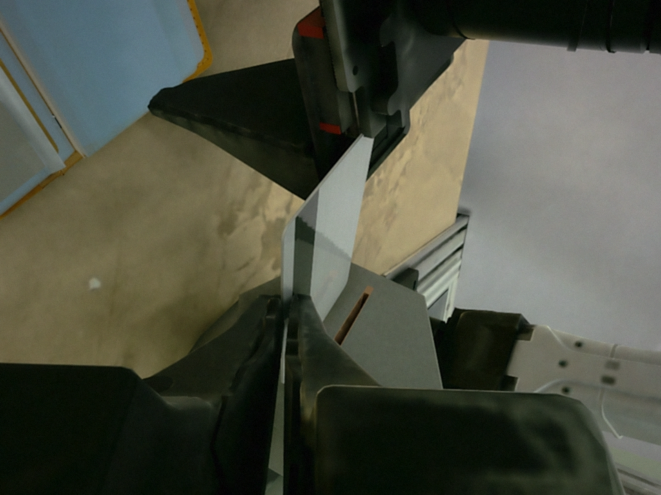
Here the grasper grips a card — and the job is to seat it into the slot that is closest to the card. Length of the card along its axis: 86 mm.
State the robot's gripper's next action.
Move the card 8.9 mm right and 1.6 mm to the near side. Then slide it straight in.
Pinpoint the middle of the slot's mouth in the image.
(336, 343)
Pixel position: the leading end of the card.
(316, 330)
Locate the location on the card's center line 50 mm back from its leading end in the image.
(325, 251)
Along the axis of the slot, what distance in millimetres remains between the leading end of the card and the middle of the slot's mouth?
5.0 mm
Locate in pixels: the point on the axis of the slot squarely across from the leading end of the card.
(337, 337)
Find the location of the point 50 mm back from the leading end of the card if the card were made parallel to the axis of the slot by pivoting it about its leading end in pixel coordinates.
(326, 253)
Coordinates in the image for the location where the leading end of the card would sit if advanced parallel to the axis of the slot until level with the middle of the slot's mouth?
(315, 336)
